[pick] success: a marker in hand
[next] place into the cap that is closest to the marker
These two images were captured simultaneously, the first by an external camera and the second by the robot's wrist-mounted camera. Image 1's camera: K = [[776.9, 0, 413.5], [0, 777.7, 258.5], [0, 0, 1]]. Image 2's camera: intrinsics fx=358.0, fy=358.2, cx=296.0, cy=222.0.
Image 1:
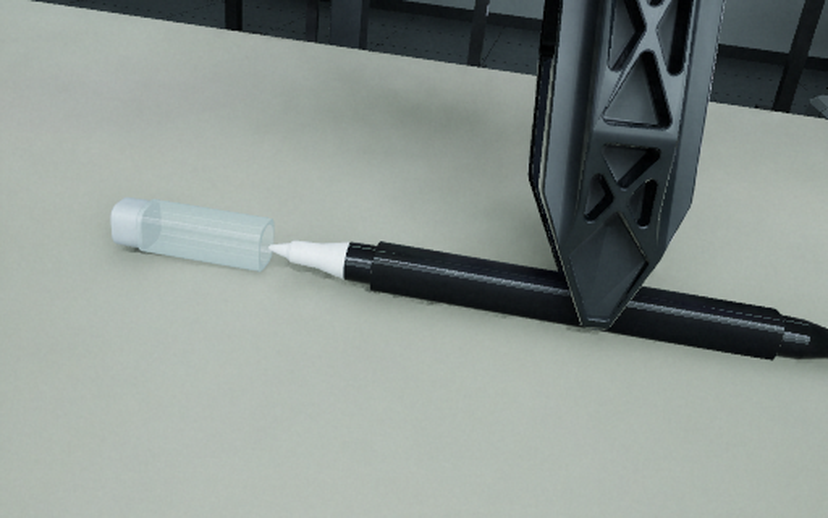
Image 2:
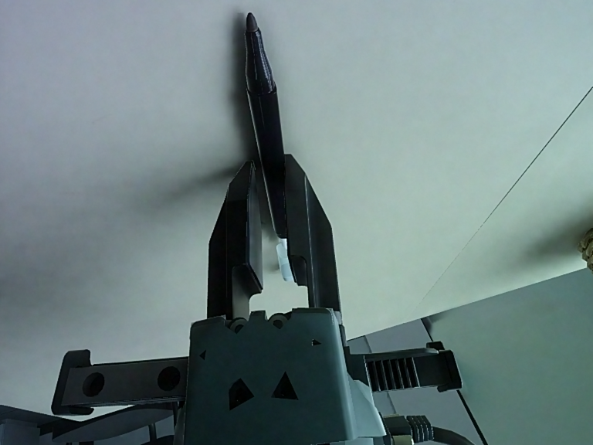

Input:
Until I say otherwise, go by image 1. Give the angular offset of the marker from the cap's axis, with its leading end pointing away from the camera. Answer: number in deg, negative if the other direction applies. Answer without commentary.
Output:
-1
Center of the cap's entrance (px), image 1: (266, 244)
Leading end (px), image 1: (268, 247)
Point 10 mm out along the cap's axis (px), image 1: (311, 252)
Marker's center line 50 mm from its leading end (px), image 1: (498, 287)
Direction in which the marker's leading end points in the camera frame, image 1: [-0.98, -0.17, 0.07]
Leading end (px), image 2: (286, 248)
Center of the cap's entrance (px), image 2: (286, 249)
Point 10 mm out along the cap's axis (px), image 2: (285, 240)
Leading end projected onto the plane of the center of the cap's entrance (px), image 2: (286, 249)
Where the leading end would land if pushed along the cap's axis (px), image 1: (266, 246)

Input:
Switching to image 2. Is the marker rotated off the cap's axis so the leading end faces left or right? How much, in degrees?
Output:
Right, 1 degree
